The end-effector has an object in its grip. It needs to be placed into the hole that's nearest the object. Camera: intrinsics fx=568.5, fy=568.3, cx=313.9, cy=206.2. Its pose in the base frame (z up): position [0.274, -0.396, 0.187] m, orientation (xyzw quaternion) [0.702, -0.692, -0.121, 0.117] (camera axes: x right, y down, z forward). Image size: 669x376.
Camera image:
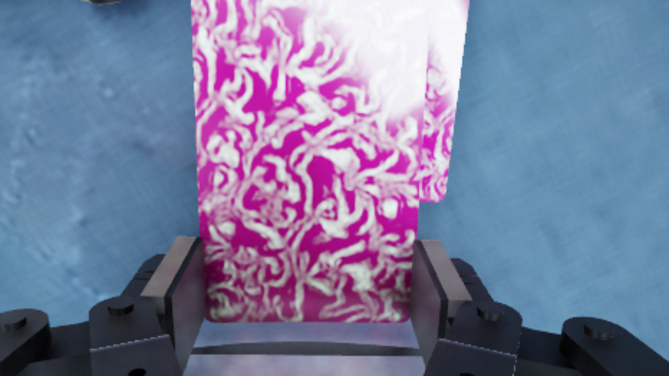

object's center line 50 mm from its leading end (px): (309, 140)
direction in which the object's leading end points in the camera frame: [-0.01, 0.97, 0.24]
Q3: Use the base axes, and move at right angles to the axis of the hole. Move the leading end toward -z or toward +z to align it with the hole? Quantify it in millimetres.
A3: +z, 4.4 mm
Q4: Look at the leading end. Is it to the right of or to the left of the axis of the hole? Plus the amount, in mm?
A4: right, 0.2 mm
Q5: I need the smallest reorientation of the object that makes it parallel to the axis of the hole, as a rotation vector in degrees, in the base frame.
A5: [0, -6, 0]
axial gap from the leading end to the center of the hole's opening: 5.4 mm
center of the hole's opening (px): (306, 348)
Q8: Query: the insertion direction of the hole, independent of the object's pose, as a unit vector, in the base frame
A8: [-1.00, 0.00, 0.00]
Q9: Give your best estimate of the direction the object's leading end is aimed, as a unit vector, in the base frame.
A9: [-1.00, 0.00, 0.10]
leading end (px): (307, 322)
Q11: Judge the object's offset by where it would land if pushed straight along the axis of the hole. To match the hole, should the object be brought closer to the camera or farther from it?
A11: Closer
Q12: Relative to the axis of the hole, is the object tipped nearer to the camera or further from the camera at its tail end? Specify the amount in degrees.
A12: further, 6°
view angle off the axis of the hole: 57°
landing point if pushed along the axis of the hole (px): (307, 339)
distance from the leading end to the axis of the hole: 4.4 mm
